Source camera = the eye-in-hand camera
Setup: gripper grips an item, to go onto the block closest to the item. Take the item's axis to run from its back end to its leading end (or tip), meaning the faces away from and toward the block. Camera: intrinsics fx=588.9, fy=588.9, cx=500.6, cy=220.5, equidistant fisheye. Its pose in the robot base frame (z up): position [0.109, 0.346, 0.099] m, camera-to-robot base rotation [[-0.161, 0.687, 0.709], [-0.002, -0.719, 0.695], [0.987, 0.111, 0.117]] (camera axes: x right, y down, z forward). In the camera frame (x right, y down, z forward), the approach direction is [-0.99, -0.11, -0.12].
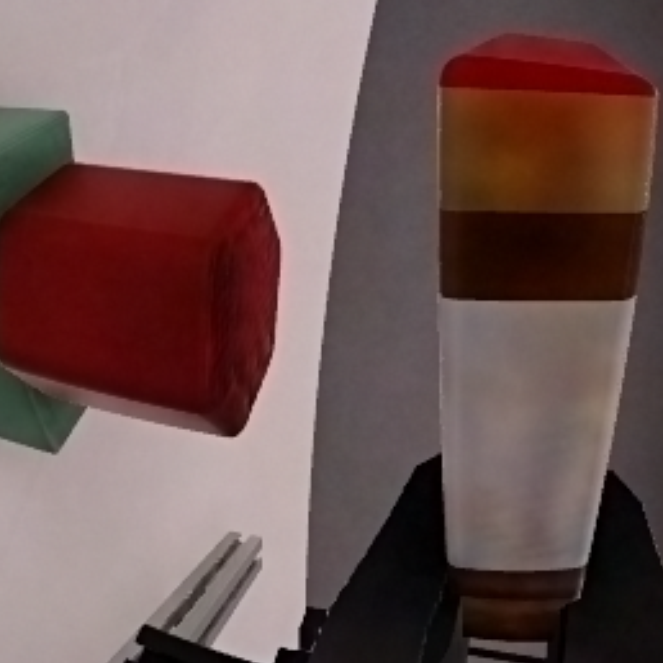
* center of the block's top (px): (252, 311)
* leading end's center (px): (468, 333)
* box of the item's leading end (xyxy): [429, 27, 495, 641]
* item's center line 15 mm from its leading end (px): (581, 341)
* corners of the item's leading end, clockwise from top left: (429, 59), (495, 27), (483, 425), (446, 641)
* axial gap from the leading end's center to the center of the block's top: 3.49 cm
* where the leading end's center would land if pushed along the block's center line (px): (216, 302)
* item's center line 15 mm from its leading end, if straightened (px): (578, 342)

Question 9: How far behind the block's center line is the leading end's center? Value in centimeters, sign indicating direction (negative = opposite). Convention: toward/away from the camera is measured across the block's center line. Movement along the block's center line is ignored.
-1.83

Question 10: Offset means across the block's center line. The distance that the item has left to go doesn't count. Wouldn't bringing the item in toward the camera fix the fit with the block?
No

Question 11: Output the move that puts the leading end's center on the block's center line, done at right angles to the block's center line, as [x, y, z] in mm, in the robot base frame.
[15.7, 9.6, 0.0]

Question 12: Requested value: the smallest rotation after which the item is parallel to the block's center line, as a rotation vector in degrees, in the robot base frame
[-5, 9, 0]

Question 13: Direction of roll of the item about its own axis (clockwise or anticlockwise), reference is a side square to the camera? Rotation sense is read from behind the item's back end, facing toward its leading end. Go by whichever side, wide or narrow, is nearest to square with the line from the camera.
anticlockwise

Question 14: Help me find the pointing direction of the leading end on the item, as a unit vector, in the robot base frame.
[0.16, 0.09, -0.98]

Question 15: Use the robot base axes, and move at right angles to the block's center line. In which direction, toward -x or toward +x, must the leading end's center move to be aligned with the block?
+x

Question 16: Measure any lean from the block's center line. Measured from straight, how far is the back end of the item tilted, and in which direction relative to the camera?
11°, toward the camera

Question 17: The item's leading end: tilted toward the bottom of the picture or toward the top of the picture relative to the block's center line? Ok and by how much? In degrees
down, 1°

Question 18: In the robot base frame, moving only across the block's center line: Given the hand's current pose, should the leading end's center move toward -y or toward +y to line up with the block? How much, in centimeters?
+y, 0.96 cm
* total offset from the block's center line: 1.84 cm
